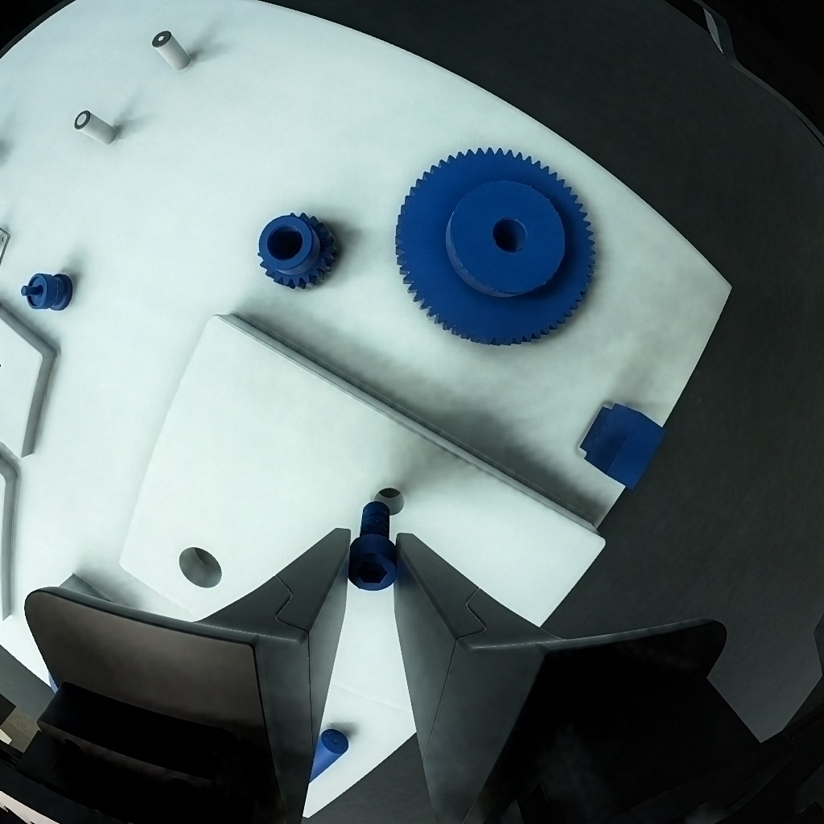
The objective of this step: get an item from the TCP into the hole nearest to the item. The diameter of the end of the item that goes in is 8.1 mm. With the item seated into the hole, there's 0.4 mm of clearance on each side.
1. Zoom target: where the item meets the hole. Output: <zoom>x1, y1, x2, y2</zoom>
<zoom>300, 450, 420, 570</zoom>
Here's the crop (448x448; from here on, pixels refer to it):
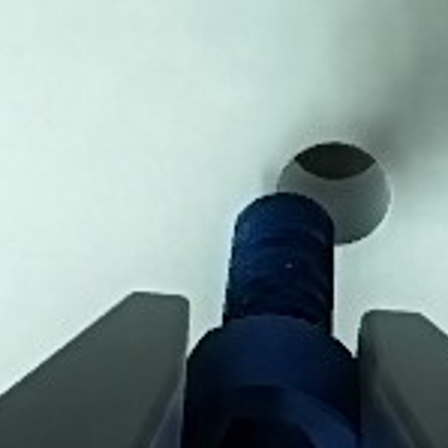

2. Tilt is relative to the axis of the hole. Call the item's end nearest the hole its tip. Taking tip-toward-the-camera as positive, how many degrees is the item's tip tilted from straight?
8 degrees

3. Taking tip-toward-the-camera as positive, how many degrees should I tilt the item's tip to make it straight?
-8 degrees

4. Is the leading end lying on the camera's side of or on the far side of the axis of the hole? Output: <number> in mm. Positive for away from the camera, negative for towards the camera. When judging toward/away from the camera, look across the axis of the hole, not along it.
2

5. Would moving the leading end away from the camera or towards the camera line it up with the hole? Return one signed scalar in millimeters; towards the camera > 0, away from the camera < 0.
2
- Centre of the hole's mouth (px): (334, 195)
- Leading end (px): (284, 230)
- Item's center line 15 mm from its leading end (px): (276, 341)
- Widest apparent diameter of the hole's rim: 111 px
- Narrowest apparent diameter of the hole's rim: 100 px
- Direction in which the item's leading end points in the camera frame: [-0.03, -0.32, 0.95]
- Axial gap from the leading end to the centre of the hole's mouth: 3 mm
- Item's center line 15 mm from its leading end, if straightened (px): (276, 317)
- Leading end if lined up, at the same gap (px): (333, 209)
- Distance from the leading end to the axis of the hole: 4 mm
